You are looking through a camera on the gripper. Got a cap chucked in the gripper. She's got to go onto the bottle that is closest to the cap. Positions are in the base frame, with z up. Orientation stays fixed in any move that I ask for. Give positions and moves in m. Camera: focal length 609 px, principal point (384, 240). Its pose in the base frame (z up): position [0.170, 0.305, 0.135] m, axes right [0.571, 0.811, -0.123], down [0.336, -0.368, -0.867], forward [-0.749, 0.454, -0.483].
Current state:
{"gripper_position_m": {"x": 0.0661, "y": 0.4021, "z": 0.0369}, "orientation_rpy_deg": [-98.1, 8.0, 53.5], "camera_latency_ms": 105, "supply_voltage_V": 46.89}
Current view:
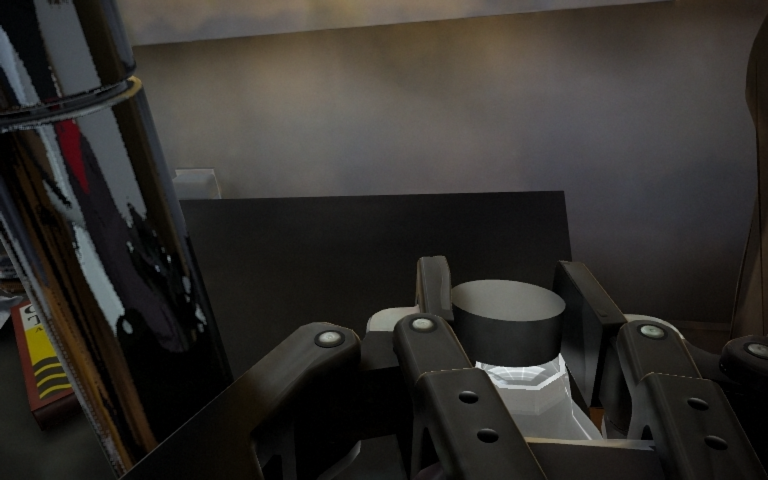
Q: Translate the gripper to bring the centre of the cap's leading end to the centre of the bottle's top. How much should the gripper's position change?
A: {"x": 0.0029, "y": 0.0032, "z": -0.0061}

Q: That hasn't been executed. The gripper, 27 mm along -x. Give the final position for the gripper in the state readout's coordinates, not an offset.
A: {"x": 0.0391, "y": 0.4021, "z": 0.0369}
